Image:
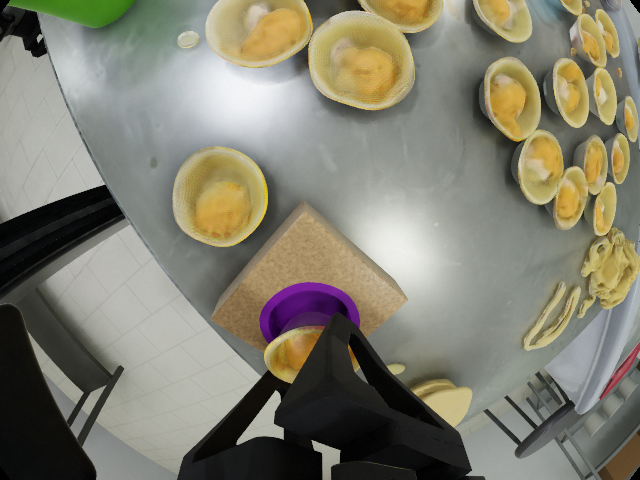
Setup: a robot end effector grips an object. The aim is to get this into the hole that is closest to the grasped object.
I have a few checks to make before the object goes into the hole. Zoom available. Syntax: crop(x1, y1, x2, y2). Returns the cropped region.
crop(230, 240, 400, 410)
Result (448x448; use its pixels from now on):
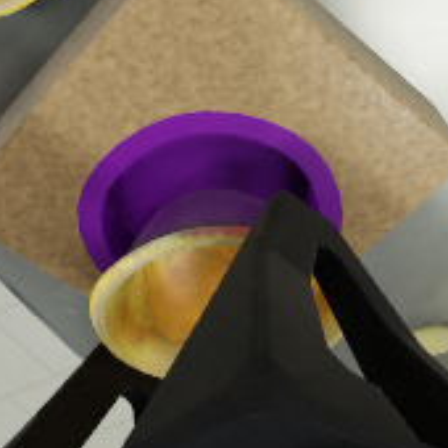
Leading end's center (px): (215, 238)
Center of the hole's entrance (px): (211, 227)
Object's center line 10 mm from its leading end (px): (218, 271)
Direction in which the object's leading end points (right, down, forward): [-0.09, -0.43, 0.90]
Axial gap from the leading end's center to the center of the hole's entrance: 2.8 mm
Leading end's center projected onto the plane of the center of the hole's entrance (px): (215, 231)
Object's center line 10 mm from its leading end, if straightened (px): (218, 268)
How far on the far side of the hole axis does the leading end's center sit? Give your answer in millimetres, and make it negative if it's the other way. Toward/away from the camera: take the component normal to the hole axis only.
1.2
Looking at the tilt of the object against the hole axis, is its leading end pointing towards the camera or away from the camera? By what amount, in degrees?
Towards, 5°
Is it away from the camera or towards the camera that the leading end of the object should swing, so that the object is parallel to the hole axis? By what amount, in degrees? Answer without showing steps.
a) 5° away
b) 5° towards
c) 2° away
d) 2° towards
a
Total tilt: 5°
